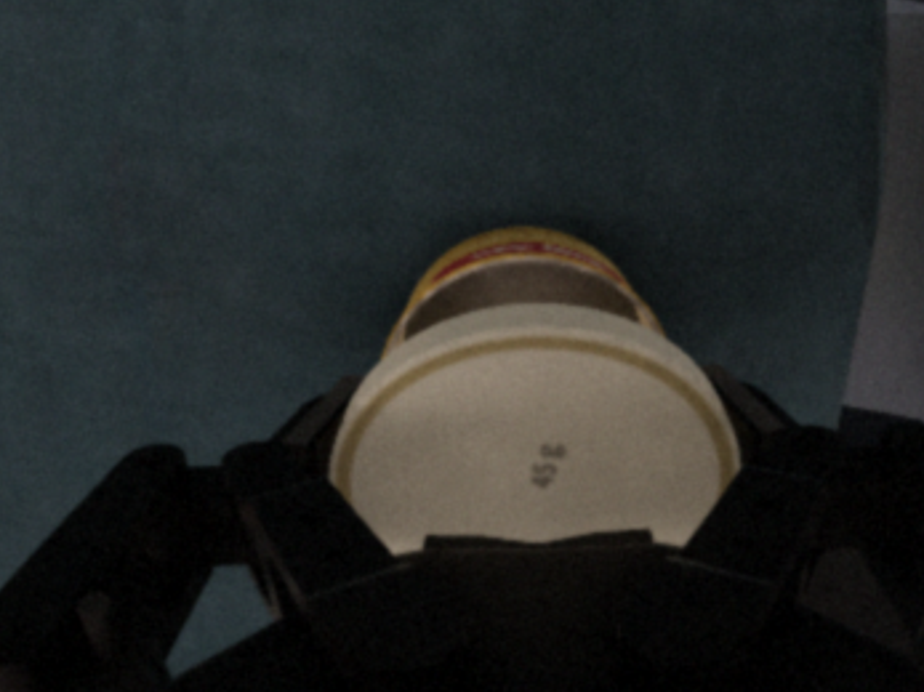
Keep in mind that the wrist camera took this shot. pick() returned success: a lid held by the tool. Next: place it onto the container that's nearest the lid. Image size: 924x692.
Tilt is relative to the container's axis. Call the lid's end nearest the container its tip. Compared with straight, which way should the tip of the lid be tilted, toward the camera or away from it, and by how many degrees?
Away from the camera, 8°
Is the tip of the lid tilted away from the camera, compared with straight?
No
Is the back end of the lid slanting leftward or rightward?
It slants leftward.
